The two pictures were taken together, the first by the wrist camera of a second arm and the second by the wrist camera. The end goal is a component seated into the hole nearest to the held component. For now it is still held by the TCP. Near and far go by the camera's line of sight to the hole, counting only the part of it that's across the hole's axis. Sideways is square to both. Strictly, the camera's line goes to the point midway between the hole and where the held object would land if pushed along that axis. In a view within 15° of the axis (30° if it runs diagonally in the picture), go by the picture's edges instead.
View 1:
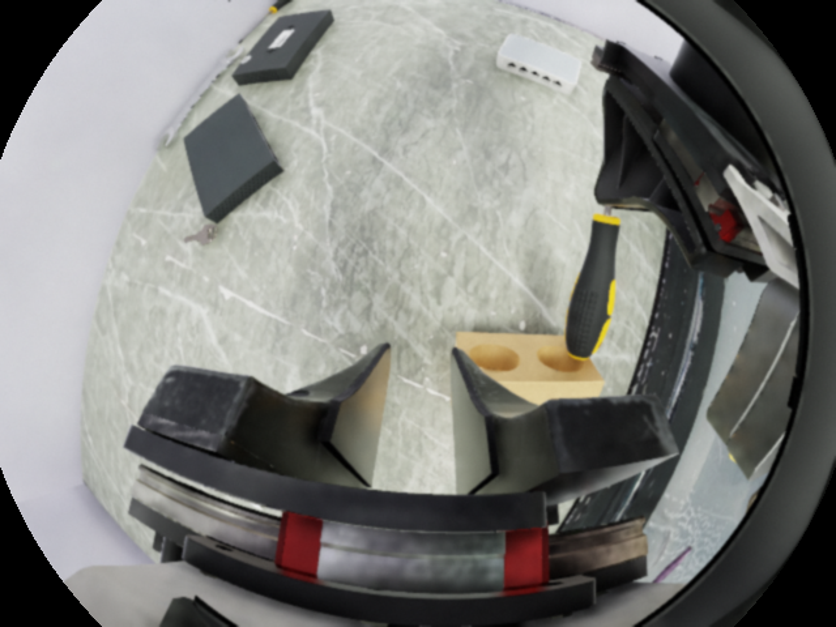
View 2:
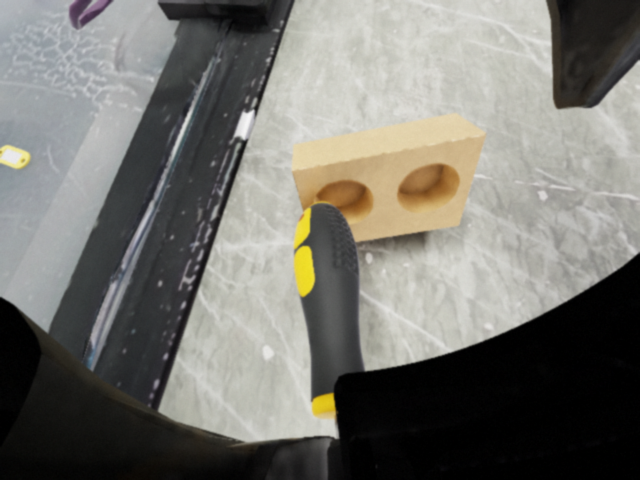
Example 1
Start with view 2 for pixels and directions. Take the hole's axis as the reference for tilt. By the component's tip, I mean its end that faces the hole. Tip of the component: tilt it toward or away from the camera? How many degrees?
Away, 1.8°
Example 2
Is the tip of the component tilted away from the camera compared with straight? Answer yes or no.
no
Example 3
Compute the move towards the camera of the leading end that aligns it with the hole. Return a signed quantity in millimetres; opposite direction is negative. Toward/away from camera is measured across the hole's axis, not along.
0
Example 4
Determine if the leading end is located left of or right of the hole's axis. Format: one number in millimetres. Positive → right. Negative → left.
-14
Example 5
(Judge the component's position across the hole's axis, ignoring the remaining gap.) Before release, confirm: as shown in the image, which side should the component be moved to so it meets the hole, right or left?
Right
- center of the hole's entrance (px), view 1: (560, 358)
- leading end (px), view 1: (578, 354)
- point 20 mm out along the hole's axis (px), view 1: (567, 334)
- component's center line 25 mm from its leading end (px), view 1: (586, 324)
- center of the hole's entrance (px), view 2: (343, 204)
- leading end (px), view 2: (321, 211)
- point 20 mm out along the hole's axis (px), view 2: (348, 225)
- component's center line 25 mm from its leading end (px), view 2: (324, 241)
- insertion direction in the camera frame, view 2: [-0.05, -0.69, 0.72]
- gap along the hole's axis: 3 mm
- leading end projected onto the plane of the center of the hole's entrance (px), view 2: (320, 208)
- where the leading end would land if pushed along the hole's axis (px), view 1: (577, 358)
